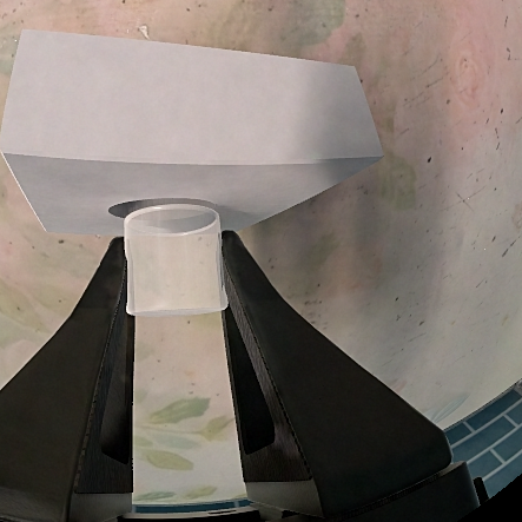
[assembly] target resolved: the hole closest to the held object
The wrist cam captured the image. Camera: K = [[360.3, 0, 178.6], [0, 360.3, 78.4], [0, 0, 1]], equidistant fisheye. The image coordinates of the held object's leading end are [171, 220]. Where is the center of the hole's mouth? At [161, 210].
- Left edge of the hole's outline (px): [108, 212]
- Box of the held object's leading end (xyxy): [124, 203, 218, 234]
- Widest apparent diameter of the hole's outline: 107 px
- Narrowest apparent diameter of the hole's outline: 22 px
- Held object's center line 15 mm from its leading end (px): [175, 274]
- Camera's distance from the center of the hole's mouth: 9.8 cm
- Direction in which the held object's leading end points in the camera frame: [-0.06, -0.75, 0.66]
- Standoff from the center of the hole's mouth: 2.4 mm
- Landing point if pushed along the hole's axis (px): [171, 212]
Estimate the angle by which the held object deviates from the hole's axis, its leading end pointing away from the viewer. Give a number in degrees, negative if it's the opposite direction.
9
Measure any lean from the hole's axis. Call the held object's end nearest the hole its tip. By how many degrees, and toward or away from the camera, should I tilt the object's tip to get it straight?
9 degrees, toward the camera.
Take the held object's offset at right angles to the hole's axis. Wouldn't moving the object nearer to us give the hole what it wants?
Yes
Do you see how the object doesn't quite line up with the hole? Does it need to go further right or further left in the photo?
It needs to go further left.
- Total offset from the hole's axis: 3.5 mm
